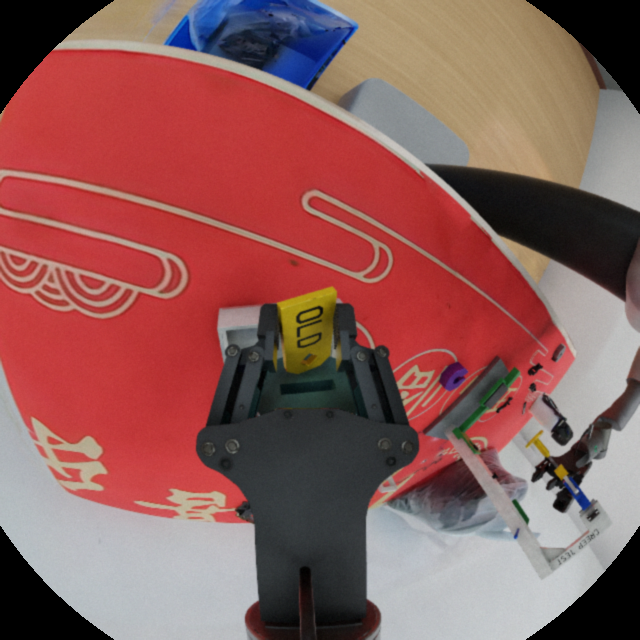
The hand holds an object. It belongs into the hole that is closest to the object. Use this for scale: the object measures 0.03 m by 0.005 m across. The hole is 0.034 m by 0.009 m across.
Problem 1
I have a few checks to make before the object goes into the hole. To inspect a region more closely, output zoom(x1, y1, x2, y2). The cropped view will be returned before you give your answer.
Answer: zoom(200, 220, 410, 430)
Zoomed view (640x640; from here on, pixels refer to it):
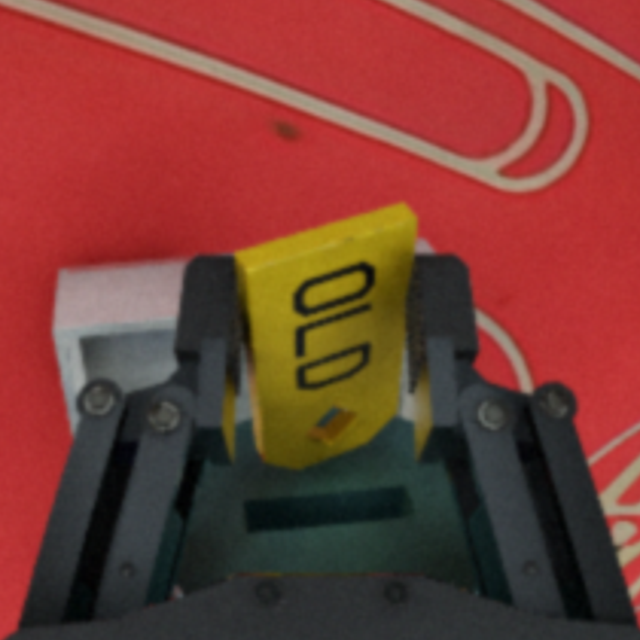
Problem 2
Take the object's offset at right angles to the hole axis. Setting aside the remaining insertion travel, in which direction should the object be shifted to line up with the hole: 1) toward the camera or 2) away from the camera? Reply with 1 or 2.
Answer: 1
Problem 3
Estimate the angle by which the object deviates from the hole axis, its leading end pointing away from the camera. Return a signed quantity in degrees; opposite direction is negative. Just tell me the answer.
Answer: 14
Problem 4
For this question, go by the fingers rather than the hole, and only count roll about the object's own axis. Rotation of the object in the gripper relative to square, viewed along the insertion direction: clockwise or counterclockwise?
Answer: Counterclockwise
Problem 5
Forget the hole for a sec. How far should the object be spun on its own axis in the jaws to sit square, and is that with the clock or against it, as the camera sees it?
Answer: 25 degrees with the clock
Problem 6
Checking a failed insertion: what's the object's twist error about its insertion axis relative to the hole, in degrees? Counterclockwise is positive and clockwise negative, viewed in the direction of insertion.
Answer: 17°
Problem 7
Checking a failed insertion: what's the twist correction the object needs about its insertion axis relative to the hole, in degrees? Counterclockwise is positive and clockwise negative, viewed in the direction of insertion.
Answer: -17°
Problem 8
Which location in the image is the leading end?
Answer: (327, 448)
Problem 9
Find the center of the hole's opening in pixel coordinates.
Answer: (328, 509)
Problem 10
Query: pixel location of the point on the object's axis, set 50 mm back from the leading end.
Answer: (328, 275)
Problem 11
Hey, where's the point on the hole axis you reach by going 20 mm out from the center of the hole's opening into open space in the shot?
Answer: (328, 434)
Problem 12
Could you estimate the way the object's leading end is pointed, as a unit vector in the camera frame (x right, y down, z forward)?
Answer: [-0.04, 0.70, 0.71]
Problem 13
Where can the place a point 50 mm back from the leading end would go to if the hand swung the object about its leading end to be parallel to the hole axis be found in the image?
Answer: (329, 234)
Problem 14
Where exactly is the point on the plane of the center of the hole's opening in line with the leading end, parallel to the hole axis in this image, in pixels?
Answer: (327, 463)
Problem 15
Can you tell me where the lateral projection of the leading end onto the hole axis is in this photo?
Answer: (328, 494)
